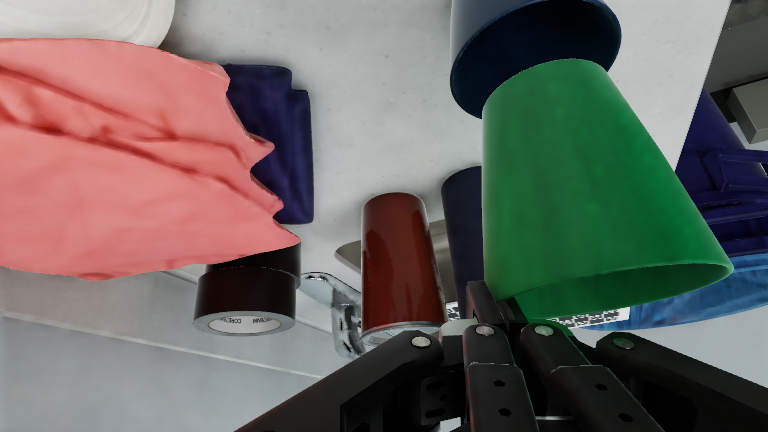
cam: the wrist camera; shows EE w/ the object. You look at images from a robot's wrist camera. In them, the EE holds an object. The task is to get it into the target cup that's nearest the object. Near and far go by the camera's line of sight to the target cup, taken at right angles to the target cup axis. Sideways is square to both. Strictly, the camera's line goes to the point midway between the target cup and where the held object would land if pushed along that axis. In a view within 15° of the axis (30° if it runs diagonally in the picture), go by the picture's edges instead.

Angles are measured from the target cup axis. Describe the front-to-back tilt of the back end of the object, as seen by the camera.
Leaning away from the camera
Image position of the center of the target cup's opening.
x=532, y=69
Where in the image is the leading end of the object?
x=542, y=101
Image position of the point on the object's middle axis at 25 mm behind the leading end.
x=557, y=152
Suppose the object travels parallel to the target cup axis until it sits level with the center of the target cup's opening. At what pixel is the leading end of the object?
x=525, y=46
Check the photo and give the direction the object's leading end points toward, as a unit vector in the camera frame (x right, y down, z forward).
[-0.10, -0.92, 0.39]
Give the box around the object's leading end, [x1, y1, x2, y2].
[481, 57, 608, 136]
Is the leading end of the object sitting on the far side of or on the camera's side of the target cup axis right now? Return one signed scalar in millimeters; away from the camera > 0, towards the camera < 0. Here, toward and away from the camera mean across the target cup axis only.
-16.2
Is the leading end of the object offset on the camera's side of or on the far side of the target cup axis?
camera's side
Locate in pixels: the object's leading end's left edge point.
x=483, y=122
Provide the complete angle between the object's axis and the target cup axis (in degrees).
5
